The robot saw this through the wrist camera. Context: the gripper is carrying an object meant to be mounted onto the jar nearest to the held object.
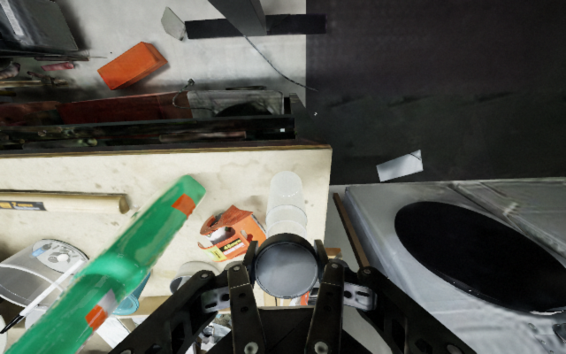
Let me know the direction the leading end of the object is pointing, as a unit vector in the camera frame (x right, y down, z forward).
[0.02, -0.18, 0.98]
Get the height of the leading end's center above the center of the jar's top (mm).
33 mm
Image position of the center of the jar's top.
(286, 236)
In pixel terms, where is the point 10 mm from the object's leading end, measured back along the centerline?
(286, 269)
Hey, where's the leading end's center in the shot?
(286, 261)
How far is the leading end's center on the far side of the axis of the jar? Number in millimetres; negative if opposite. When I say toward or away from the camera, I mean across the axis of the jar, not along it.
-5
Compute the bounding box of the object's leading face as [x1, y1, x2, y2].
[255, 232, 316, 288]
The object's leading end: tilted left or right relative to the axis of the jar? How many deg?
Right, 0.3°
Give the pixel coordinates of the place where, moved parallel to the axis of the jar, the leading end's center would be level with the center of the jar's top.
(286, 232)
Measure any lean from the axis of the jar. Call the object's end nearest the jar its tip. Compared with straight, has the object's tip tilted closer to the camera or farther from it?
Farther from the camera.
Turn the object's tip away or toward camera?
toward
